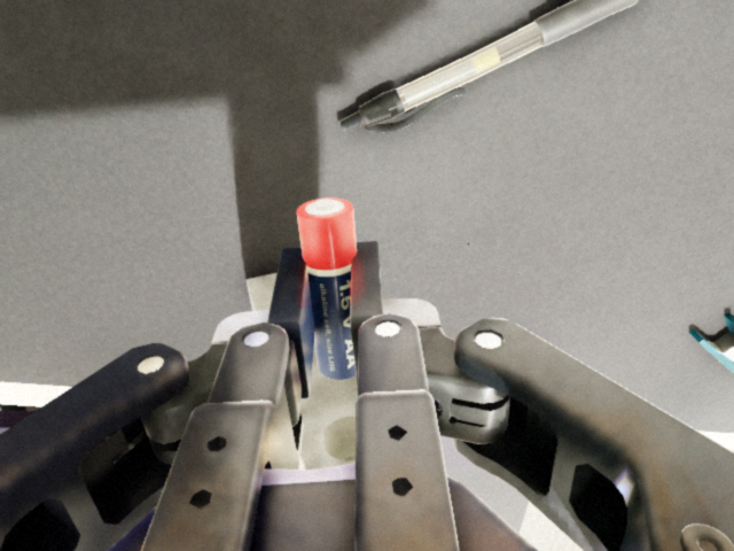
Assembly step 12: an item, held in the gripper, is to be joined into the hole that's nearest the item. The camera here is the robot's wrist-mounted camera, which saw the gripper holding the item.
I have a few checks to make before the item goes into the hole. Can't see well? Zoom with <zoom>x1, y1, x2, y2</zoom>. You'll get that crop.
<zoom>150, 160, 510, 520</zoom>
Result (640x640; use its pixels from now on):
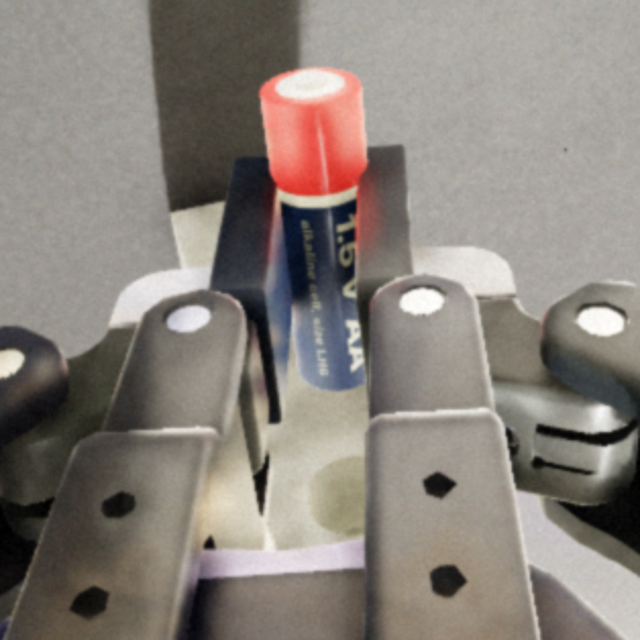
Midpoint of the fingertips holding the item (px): (327,210)
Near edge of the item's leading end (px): (343,394)
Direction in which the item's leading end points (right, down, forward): [0.06, 0.87, 0.49]
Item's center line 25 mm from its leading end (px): (326,236)
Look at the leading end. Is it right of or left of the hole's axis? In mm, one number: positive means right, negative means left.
-1
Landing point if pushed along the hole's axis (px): (352,485)
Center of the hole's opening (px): (356,493)
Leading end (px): (340,366)
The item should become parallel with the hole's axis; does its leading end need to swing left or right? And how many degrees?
0°
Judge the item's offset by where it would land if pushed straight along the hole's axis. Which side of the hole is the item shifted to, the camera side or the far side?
The far side, 2 mm.
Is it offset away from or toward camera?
Away
